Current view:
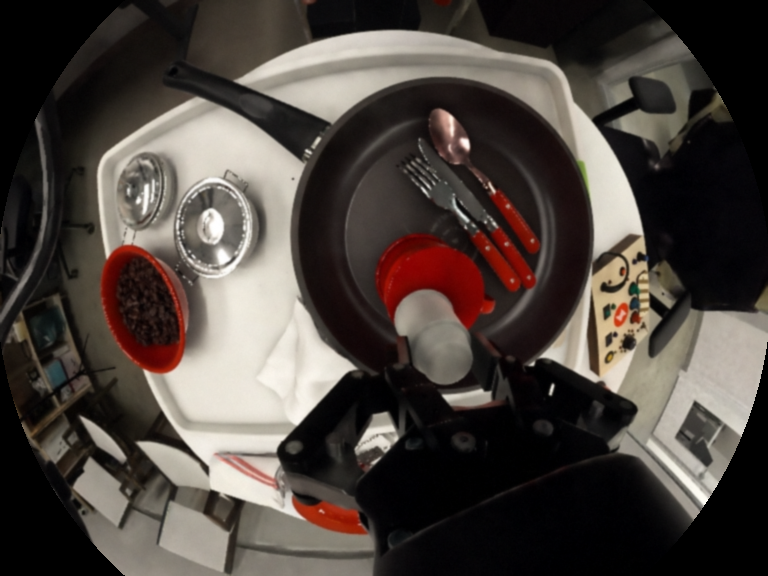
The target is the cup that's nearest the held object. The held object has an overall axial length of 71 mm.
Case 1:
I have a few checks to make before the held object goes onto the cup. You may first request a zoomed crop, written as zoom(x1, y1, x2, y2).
zoom(330, 160, 560, 390)
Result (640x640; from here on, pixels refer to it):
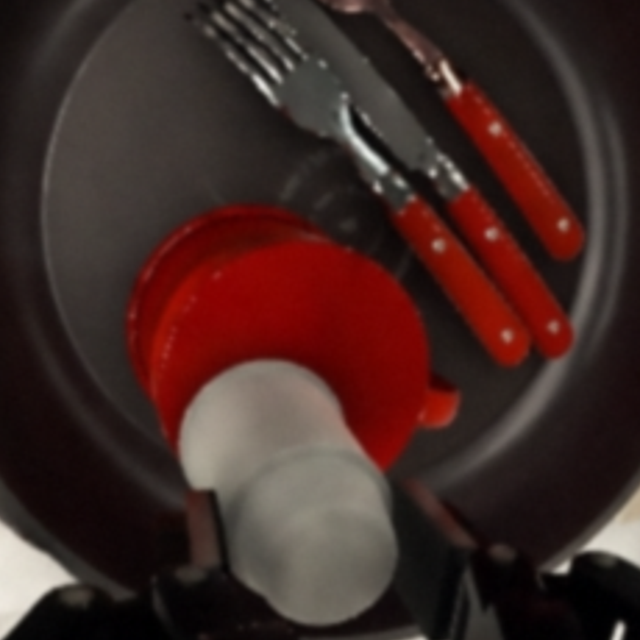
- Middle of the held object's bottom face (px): (262, 440)
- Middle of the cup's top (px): (300, 385)
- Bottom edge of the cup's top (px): (291, 514)
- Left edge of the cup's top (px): (156, 388)
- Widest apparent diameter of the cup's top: 283 px
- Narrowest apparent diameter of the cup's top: 261 px
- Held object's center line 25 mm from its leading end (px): (282, 477)
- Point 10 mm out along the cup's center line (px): (309, 395)
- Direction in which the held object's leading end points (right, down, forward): [-0.06, -0.26, 0.96]
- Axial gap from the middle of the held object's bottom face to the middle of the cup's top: 5.4 mm
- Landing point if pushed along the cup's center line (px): (258, 433)

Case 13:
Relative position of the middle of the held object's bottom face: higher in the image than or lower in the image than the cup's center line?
Lower

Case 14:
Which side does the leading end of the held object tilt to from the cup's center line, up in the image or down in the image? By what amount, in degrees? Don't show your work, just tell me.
1° up
